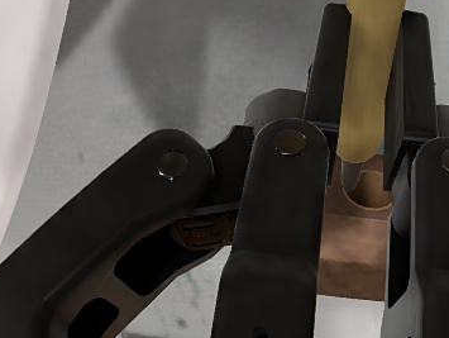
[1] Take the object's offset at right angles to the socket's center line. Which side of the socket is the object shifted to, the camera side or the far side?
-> The camera side, 2.4 mm.
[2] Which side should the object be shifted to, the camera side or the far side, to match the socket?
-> The far side, 2.4 mm.
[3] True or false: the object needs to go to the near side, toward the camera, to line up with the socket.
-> False
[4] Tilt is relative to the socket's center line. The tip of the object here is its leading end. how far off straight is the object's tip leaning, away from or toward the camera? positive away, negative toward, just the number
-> +5°
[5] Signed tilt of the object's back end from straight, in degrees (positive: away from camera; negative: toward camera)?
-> -5°
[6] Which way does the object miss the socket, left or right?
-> left
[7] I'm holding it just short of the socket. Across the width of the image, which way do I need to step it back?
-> To the right.
